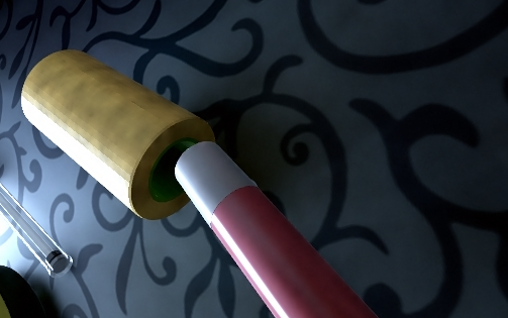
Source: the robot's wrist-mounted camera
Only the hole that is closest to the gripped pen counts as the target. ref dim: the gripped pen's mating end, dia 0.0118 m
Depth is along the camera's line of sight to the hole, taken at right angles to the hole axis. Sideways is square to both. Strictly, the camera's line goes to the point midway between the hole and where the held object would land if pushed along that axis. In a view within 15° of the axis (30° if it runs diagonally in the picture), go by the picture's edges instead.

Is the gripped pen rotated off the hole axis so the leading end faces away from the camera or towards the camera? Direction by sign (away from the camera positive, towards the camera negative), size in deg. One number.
8

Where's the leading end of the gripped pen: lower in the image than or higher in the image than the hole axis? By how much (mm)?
higher, 4.2 mm

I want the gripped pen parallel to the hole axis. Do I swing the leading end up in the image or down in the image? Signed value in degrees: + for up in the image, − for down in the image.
-13

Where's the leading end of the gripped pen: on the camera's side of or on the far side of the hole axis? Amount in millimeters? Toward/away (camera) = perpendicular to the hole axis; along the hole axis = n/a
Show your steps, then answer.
Leading end at (196, 160), hole at (176, 170)
Gap along the axis ≈ 10.4 mm
Pushed straight in, it lands at (164, 140)
Its miss has a component of 26.6 px towards the camera
Scale that way ≈ 2.6 px/mm
Offset = 26.6 / 2.6 = 10.2 mm
Answer: camera's side, 10.2 mm

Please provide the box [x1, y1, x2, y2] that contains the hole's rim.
[151, 141, 199, 198]

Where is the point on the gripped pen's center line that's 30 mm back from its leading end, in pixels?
(284, 269)

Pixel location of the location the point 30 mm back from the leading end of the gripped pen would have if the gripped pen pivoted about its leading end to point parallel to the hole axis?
(318, 240)

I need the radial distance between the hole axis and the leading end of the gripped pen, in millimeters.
11.1 mm
